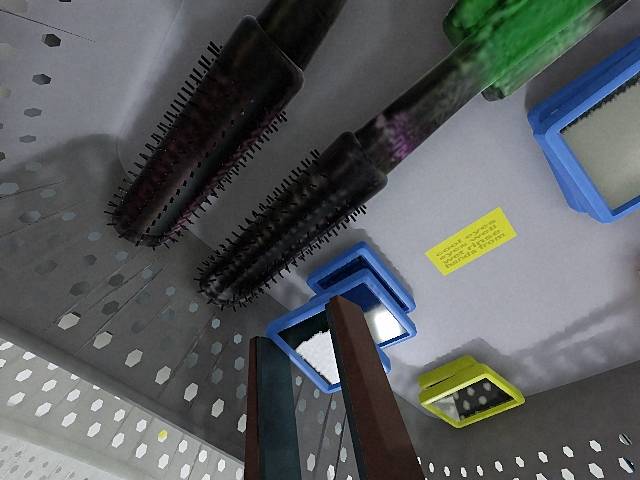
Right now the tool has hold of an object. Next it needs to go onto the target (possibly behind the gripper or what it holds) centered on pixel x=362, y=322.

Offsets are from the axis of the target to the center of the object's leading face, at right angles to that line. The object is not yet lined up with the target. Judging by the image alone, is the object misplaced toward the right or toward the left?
Toward the left

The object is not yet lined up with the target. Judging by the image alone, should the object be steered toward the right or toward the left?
Toward the right

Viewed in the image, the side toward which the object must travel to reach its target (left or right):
Right

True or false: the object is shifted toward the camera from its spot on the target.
True

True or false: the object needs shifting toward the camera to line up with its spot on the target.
False

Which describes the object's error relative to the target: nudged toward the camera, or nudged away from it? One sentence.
It's nudged toward the camera.

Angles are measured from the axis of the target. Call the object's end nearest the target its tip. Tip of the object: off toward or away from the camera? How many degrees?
Away, 2°

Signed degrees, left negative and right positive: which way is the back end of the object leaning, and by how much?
-2°

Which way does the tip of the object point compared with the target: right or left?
Right

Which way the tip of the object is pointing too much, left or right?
It points too much to the right.
